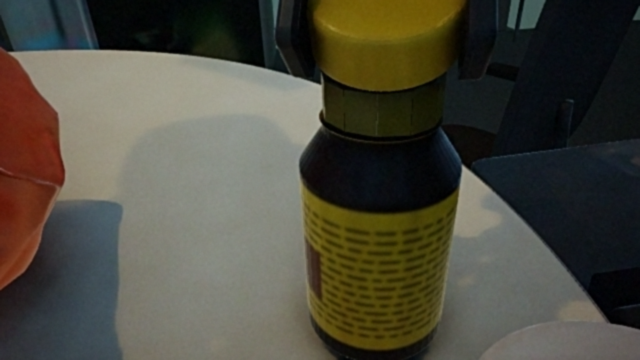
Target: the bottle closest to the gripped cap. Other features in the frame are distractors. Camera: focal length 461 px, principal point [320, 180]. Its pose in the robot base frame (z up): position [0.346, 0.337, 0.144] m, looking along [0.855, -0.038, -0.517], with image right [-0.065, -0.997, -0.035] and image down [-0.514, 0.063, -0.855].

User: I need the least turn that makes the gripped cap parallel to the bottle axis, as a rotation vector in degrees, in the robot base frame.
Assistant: [7, 22, 0]
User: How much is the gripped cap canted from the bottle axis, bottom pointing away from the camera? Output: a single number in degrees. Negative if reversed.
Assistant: 22.9
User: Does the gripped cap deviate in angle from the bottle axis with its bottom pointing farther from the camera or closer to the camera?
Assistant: farther
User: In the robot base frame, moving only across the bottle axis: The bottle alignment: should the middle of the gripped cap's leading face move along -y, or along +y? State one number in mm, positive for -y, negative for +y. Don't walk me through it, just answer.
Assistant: -0.6
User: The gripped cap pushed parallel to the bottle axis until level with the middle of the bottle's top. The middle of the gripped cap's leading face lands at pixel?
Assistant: [384, 71]
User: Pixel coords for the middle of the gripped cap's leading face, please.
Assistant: [385, 42]
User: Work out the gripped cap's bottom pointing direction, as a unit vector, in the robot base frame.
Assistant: [0.37, -0.11, -0.92]
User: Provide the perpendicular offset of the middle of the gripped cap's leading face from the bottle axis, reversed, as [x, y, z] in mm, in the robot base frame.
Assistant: [0.5, 0.6, 0.0]
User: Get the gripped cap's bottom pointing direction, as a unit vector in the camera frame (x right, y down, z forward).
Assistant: [0.12, 0.59, 0.80]
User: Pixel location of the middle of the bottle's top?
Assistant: [382, 71]
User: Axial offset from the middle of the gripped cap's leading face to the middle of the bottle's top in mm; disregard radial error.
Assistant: 8.3 mm
